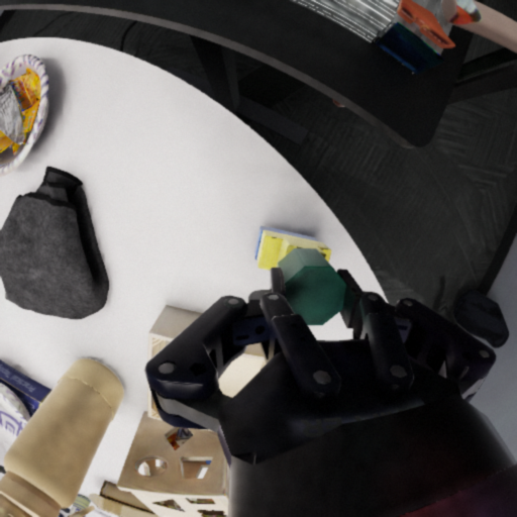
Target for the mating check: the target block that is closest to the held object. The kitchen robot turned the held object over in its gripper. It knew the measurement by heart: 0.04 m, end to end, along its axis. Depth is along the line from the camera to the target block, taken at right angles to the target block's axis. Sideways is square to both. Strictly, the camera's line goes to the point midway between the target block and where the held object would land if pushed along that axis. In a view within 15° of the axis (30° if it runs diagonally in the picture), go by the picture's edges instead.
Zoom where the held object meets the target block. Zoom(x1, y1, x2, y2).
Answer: zoom(230, 210, 340, 320)
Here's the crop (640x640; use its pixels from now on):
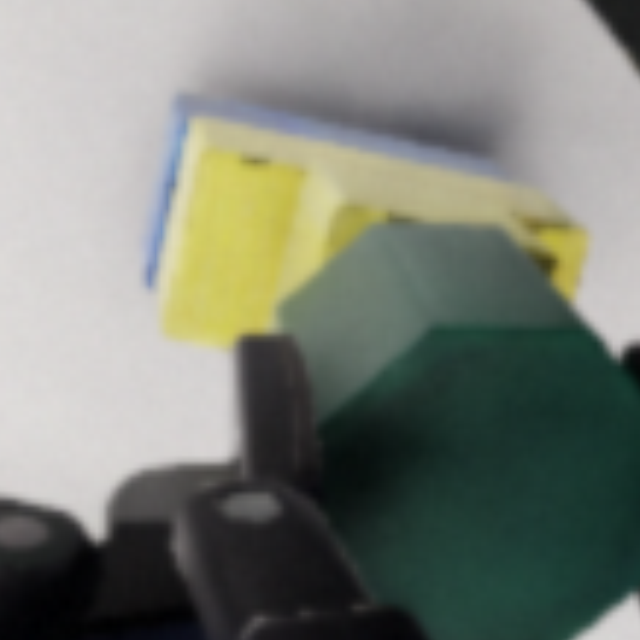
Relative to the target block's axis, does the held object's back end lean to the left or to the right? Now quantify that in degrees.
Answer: 1° left
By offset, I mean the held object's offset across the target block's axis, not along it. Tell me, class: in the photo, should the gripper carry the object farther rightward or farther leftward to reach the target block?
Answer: It should carry it farther rightward.
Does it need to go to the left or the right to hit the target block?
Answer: right
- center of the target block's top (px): (420, 338)
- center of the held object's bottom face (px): (421, 370)
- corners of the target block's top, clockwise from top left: (336, 200), (564, 254), (496, 467), (275, 422)
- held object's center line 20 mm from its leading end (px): (451, 432)
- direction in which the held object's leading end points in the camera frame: [-0.01, -0.28, 0.96]
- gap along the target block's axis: 11.0 mm
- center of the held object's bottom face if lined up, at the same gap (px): (437, 367)
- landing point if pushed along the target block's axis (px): (405, 341)
